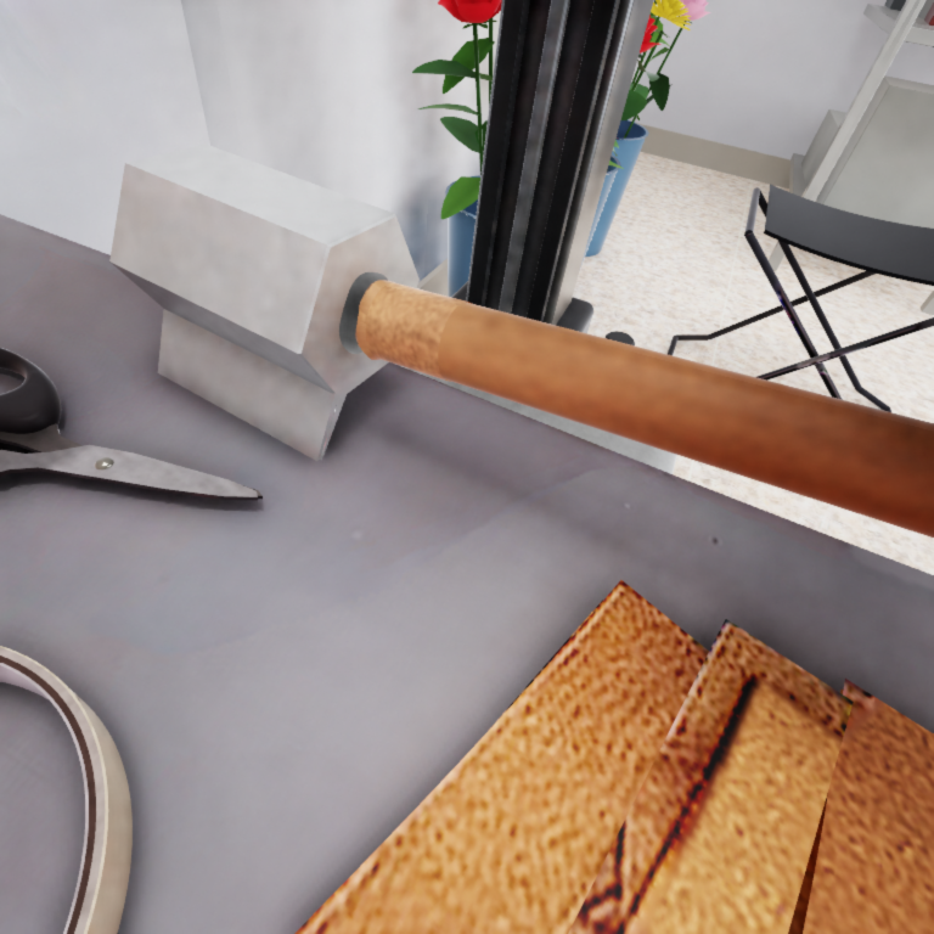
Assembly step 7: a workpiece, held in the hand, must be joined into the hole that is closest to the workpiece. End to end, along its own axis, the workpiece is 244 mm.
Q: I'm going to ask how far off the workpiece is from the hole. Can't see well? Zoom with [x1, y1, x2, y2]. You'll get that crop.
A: [240, 210, 630, 600]
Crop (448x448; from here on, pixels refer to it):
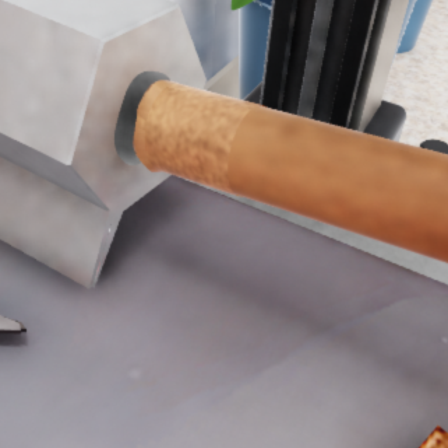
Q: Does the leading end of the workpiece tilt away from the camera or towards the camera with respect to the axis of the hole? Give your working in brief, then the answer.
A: If it were straight, the workpiece would be seen about 59° from end-on
It's seen about 55° from end-on
Its tail end leans 59 - 55 = 4° towards the camera, so its leading end points away from the camera
Answer: away
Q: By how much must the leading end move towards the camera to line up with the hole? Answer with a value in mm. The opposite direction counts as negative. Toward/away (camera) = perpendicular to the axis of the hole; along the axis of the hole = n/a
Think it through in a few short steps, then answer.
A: Leading end at [158, 124], hole at [146, 117]
Gap along the axis ≈ 3.4 mm
Pushed straight in, it lands at [145, 118]
Its miss has a component of 0.6 px towards the camera
Scale that way ≈ 2.63 px/mm
Offset = 0.6 / 2.63 = 0.2 mm
Answer: -0.2
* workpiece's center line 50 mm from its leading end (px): [381, 189]
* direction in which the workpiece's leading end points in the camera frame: [-0.87, -0.34, 0.37]
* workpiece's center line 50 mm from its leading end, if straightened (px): [374, 219]
